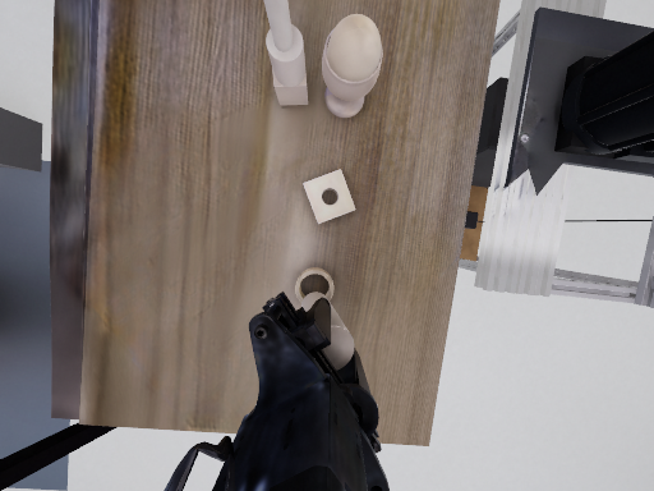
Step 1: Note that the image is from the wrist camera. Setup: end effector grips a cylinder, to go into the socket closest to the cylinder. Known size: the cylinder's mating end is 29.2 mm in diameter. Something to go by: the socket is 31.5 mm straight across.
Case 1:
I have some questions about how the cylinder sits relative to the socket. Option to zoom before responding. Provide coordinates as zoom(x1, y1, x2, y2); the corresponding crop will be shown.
zoom(260, 250, 400, 390)
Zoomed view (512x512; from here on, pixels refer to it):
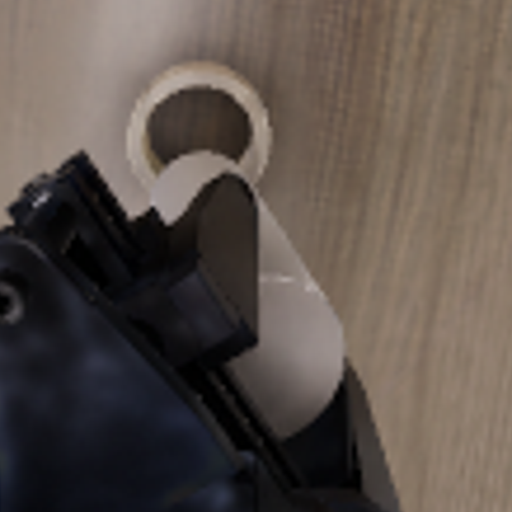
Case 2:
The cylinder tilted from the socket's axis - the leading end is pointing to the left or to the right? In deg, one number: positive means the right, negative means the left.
-7
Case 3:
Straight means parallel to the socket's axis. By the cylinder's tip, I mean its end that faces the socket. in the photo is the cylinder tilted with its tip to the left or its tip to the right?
left
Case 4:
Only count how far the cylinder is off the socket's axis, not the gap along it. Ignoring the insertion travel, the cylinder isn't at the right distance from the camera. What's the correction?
Bring it closer to the camera.
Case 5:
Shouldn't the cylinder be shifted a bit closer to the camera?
Yes
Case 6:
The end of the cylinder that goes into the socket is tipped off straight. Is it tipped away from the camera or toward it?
away
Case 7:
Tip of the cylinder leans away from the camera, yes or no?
Yes
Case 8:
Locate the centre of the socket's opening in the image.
(199, 141)
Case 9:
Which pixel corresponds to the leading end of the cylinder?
(201, 202)
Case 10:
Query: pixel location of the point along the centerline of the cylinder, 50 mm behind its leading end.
(227, 270)
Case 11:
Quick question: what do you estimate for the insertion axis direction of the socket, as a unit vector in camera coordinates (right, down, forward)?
[-0.04, -0.07, 1.00]
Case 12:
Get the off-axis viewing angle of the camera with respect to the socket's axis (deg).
16°
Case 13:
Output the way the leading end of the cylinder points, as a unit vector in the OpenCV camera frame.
[-0.17, -0.02, 0.99]
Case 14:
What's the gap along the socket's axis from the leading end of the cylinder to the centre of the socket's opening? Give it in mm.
Hard to tell at this size: roughly 0 to 21 mm. A closer look would settle it.
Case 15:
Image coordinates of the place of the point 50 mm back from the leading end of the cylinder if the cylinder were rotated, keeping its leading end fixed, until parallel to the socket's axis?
(199, 283)
